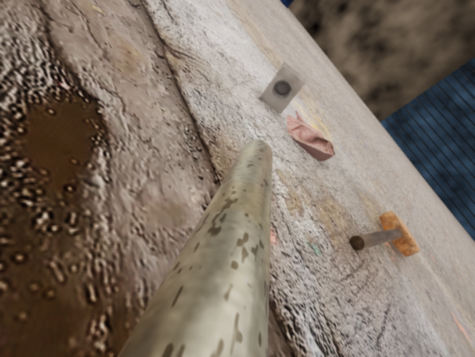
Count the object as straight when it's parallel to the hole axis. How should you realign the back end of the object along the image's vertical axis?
Tilt it down

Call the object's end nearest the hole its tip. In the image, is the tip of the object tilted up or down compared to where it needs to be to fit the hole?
down

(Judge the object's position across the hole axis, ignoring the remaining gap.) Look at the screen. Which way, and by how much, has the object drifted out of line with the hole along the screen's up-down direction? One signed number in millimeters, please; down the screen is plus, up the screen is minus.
+4.5 mm

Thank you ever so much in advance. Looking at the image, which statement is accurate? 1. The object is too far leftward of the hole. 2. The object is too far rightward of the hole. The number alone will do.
1

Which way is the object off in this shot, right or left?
It's off to the left.

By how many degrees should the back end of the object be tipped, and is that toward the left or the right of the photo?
5°, toward the left.

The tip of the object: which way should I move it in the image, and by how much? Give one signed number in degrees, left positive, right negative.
-5°

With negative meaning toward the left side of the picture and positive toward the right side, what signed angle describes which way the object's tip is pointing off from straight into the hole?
-5°
